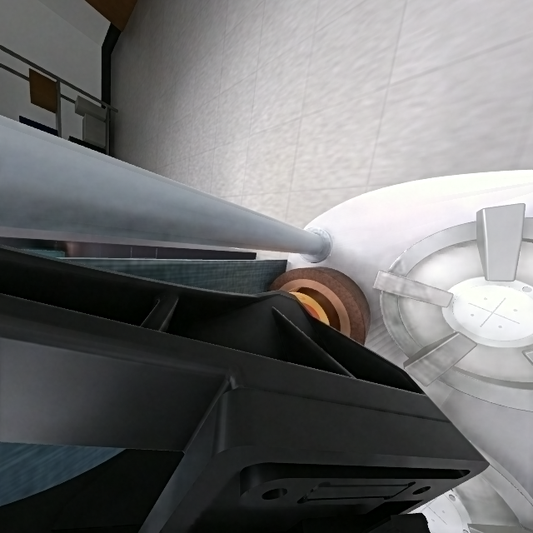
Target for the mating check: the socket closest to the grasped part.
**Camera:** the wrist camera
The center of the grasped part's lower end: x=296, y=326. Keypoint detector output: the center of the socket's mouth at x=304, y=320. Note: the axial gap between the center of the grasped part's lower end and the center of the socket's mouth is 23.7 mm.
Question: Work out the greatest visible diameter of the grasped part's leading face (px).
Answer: 75 px
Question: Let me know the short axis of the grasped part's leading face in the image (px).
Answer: 58 px
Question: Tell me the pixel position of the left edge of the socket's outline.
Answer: x=276, y=314
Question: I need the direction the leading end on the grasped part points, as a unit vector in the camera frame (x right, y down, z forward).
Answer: [0.62, 0.04, 0.78]
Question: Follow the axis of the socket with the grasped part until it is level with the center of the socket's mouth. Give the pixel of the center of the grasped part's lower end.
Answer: x=307, y=318
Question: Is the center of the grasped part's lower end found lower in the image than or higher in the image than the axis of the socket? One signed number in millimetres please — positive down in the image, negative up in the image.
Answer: -2
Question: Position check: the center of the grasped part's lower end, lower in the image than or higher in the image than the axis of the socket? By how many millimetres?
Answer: Higher, 2 mm
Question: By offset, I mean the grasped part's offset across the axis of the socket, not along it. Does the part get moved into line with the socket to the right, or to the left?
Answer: left
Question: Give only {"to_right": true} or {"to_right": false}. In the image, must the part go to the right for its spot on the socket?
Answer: {"to_right": false}
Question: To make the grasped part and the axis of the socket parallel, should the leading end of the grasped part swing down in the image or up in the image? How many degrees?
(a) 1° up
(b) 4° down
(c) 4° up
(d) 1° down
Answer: c
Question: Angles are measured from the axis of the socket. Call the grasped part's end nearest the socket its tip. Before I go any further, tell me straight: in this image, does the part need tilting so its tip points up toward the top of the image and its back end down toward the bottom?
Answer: Yes
